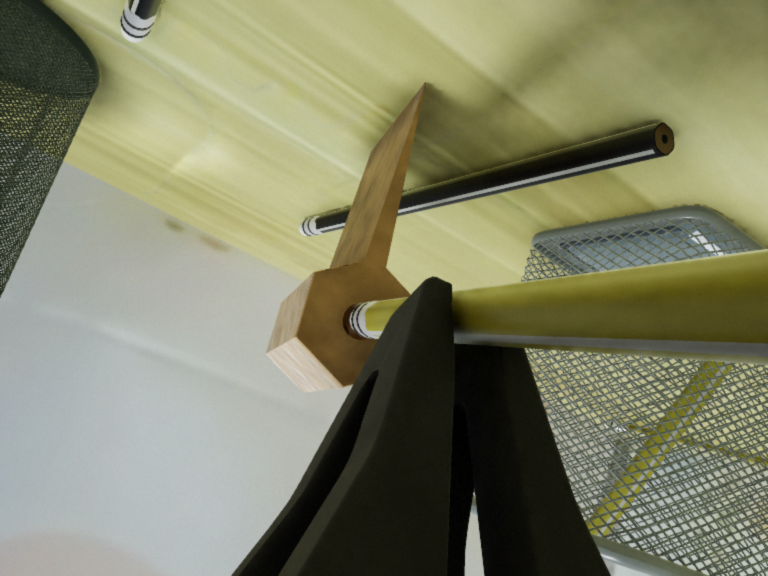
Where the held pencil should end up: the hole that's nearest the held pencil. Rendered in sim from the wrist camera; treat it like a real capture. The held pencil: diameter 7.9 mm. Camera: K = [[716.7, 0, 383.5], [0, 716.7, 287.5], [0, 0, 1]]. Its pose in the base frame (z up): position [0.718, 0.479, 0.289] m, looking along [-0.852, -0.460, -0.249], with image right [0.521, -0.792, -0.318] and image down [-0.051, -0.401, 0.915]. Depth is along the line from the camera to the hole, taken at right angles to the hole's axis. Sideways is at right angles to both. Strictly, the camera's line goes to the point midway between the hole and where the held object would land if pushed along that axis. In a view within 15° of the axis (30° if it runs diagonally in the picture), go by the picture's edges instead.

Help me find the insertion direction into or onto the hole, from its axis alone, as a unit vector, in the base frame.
[-0.96, -0.28, 0.00]

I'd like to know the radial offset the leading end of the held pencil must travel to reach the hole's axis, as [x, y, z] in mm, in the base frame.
[0.0, 0.0, 0.1]

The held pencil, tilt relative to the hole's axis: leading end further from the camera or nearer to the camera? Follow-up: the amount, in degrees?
Further, 4 degrees

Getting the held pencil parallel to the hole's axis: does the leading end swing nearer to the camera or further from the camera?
Nearer

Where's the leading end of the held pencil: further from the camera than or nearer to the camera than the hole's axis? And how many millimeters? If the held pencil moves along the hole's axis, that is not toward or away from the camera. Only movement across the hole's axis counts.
0 mm

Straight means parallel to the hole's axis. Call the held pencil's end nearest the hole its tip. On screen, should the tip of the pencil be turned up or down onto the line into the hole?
down

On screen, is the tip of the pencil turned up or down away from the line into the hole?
up

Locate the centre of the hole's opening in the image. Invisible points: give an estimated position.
[361, 321]

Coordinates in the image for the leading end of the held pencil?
[363, 320]

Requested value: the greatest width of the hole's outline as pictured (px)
38 px

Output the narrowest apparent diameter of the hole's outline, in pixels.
36 px

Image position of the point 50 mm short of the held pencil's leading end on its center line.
[433, 317]

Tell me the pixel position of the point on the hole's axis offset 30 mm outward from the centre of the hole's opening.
[400, 303]

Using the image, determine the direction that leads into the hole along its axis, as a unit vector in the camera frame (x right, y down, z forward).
[-0.28, 0.16, 0.95]

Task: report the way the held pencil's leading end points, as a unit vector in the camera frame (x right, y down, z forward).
[-0.25, 0.05, 0.97]

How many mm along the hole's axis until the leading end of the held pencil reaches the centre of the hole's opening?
2 mm

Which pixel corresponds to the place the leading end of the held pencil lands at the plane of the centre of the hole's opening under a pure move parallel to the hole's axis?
[361, 321]

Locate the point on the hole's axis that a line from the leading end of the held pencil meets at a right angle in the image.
[363, 320]
